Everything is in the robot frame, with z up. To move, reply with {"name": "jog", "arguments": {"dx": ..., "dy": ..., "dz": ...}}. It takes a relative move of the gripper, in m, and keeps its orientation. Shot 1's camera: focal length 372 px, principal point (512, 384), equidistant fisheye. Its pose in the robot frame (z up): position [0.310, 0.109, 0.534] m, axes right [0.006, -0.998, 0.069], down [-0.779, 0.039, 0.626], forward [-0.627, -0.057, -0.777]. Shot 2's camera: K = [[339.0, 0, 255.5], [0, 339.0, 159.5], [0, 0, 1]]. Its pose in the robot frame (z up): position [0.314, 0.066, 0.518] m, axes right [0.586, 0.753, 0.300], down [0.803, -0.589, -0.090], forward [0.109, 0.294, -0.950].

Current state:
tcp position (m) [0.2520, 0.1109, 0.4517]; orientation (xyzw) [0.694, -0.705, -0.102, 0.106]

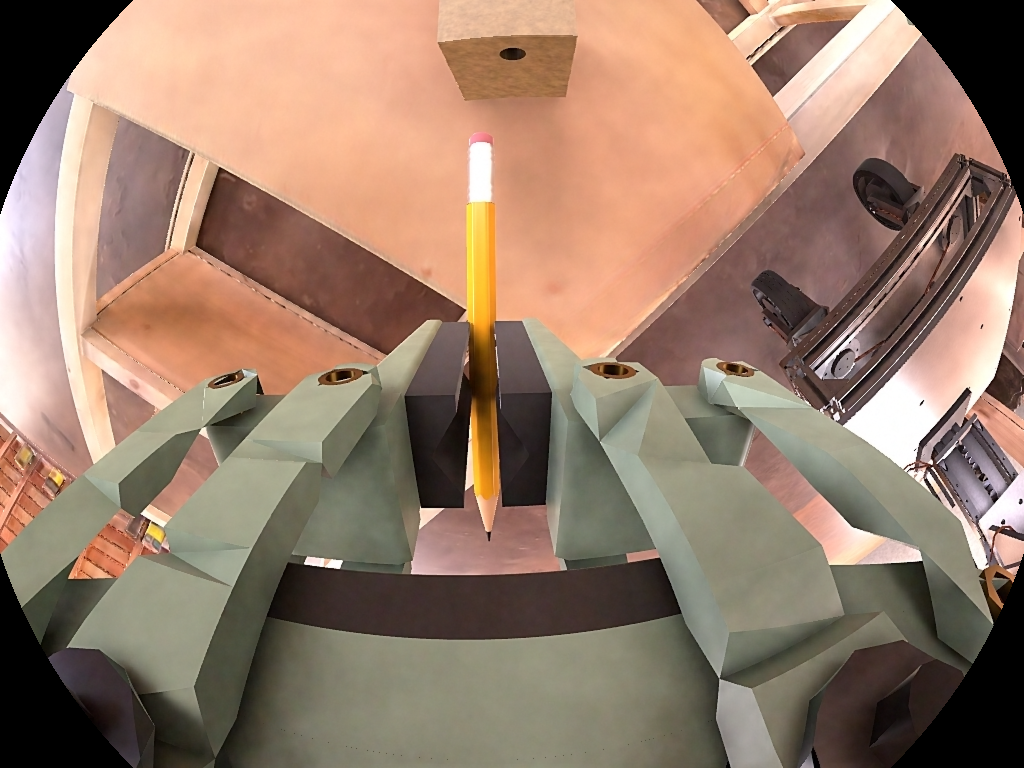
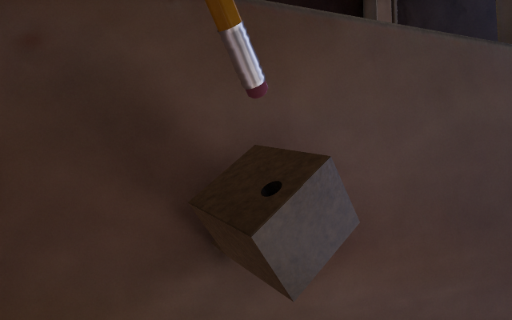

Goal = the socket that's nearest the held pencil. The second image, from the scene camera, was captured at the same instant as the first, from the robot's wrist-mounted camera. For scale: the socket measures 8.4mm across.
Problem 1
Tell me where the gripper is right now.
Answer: [0.2520, 0.1109, 0.4517]
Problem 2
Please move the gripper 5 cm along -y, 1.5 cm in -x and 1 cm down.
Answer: {"name": "jog", "arguments": {"dx": -0.0150, "dy": -0.0500, "dz": -0.0100}}
